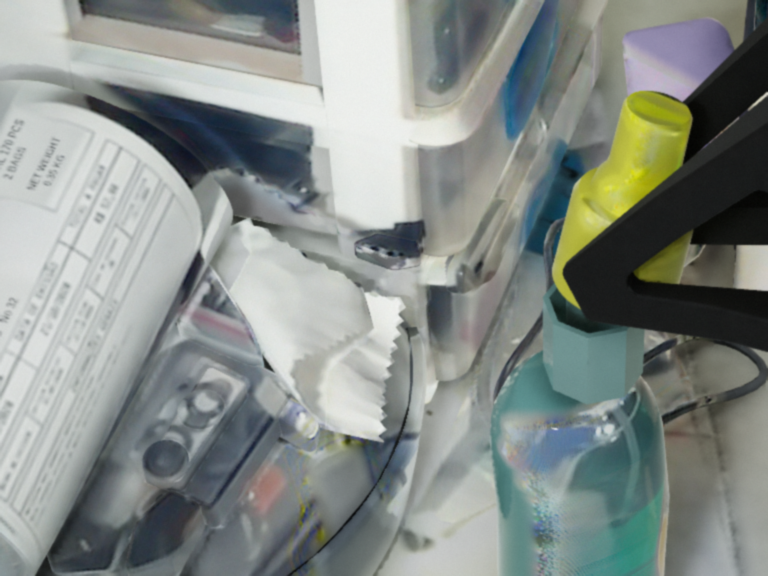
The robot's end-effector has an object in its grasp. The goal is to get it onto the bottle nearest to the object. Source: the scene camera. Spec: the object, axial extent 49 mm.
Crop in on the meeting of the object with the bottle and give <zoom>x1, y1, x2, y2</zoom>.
<zoom>358, 30, 768, 440</zoom>
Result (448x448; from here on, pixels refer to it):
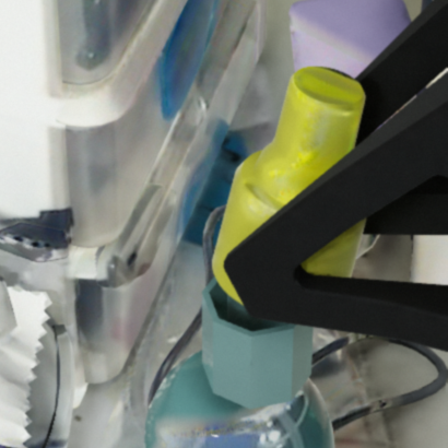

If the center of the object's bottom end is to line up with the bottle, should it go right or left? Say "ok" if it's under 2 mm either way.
Left

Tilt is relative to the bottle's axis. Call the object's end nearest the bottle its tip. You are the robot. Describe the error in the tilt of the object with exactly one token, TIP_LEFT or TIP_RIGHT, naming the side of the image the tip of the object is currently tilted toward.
TIP_LEFT

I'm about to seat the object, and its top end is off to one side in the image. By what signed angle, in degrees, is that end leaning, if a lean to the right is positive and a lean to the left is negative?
11°

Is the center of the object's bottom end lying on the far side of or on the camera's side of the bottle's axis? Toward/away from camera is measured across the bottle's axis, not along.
Far side

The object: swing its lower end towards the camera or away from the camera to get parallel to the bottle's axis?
Away

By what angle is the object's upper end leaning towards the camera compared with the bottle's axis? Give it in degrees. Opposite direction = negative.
-8
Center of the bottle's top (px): [257, 296]
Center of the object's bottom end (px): [278, 280]
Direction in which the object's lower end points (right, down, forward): [-0.15, 0.79, 0.59]
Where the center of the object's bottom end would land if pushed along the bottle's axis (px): [278, 291]
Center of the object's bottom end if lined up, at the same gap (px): [257, 285]
